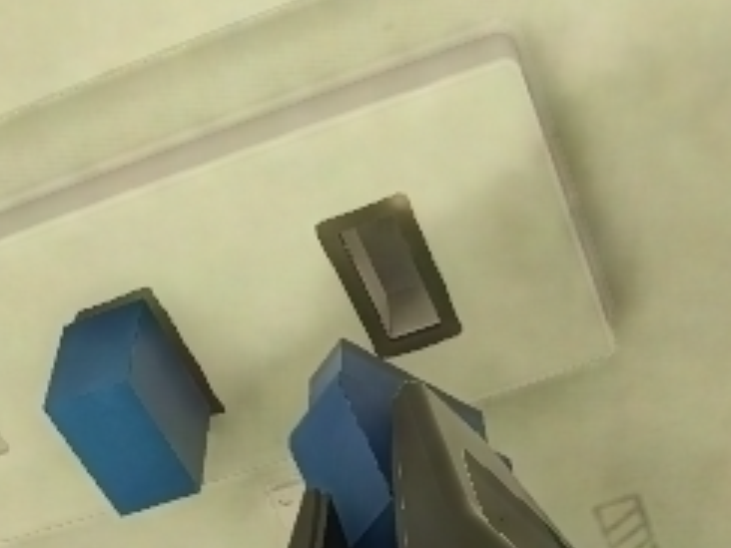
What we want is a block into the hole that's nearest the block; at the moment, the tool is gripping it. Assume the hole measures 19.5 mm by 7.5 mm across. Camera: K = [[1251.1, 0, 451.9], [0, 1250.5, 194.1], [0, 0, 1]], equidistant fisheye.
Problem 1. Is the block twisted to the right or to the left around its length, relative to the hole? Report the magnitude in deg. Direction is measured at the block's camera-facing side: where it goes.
Left, 36°

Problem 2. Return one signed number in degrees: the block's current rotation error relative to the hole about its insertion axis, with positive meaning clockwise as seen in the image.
-36

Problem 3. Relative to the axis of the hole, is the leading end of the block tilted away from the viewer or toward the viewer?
Away

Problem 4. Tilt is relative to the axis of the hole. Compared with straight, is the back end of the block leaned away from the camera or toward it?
Toward the camera

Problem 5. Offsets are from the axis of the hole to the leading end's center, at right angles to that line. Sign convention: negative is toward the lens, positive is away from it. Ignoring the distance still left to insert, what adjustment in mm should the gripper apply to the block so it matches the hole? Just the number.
6

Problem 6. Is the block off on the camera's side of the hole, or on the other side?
the camera's side

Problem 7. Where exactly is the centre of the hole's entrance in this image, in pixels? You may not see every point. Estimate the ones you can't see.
(392,281)

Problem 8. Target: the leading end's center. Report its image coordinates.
(396,396)

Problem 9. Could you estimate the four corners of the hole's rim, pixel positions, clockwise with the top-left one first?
(337,233), (393,214), (443,326), (390,343)

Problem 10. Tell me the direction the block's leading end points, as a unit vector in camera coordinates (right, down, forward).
[-0.08, -0.42, 0.91]

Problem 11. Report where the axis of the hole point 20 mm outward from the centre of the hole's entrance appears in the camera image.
(403,381)

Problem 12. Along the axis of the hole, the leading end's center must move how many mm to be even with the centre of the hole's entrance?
29 mm
